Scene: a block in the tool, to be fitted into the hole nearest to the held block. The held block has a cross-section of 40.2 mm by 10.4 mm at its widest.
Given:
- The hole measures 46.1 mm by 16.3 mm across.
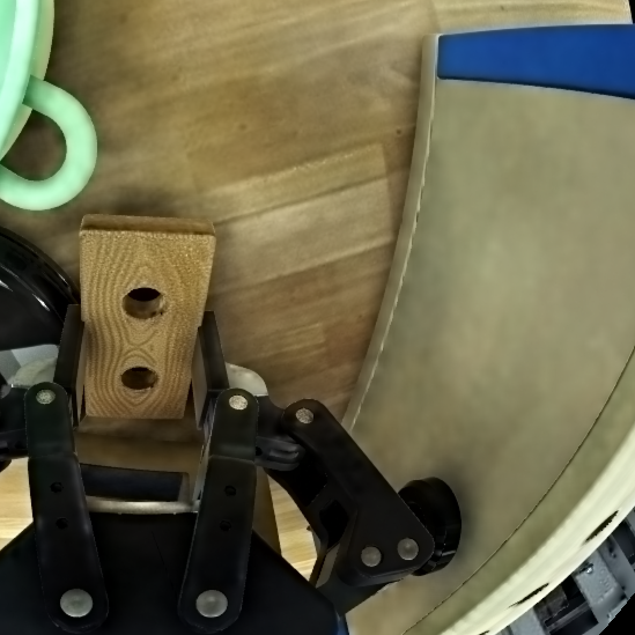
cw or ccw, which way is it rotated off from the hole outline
ccw
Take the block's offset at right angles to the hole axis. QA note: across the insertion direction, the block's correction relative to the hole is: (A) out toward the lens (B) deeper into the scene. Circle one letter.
A
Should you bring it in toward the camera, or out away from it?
In toward the camera
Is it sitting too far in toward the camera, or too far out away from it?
Too far out away from it
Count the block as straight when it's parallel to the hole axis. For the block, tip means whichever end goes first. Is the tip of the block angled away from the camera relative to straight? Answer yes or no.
yes
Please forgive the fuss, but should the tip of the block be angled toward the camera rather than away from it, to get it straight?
Yes
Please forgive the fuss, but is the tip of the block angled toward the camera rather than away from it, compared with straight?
No
